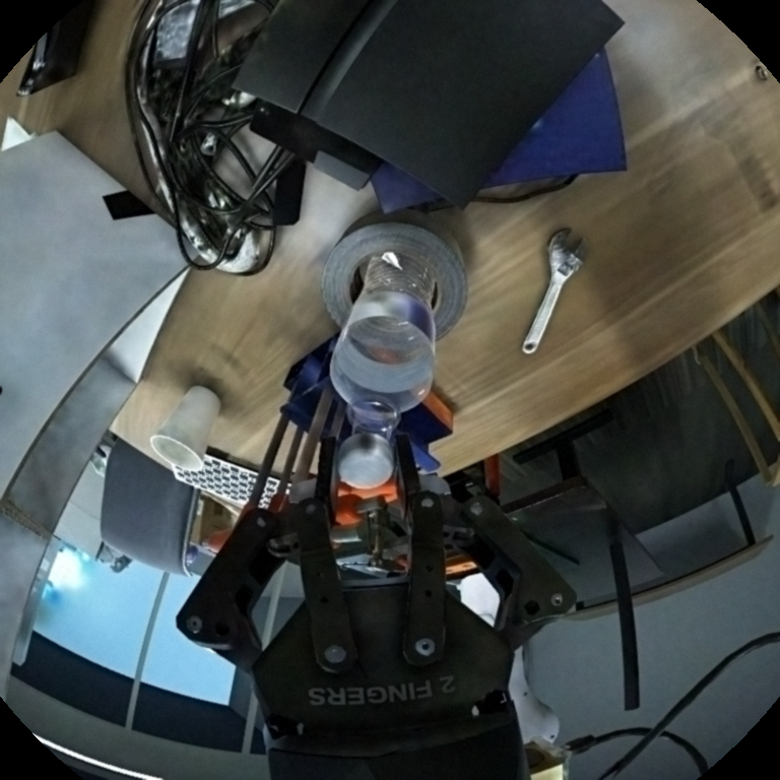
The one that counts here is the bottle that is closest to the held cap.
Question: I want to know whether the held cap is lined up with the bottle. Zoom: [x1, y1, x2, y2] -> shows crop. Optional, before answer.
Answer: [290, 390, 410, 510]
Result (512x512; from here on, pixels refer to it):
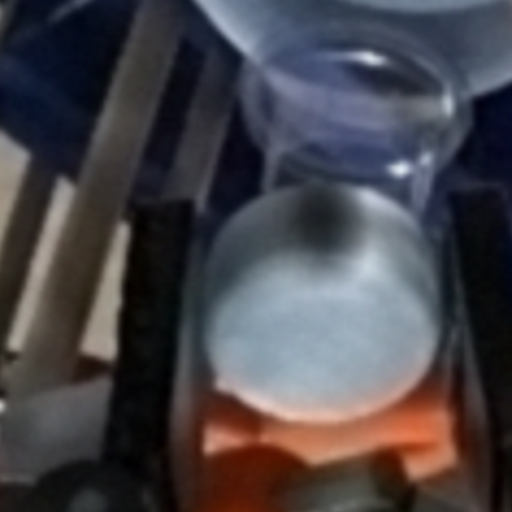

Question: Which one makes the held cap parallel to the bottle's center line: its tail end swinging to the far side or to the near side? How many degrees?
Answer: 16 deg to the far side

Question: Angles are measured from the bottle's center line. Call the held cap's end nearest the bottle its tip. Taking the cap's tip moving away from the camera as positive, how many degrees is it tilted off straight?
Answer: 16°

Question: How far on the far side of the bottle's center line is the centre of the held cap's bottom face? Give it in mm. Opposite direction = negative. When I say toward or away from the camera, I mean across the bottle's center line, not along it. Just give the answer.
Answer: -3.3

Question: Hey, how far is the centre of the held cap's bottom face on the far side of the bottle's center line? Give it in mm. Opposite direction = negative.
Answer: -3.3

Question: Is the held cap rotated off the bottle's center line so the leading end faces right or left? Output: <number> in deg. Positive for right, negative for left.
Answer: -8

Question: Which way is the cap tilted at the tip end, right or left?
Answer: Left

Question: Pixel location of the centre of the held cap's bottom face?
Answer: [320, 274]

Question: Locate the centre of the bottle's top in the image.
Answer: [345, 186]

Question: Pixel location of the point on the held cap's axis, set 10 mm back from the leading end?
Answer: [323, 334]

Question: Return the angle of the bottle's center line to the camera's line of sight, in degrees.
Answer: 53

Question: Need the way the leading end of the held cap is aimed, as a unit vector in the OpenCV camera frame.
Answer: [-0.09, -0.51, 0.86]

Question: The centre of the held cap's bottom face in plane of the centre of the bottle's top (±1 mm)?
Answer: no

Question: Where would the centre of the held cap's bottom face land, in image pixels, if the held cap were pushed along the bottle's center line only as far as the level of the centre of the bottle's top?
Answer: [338, 169]
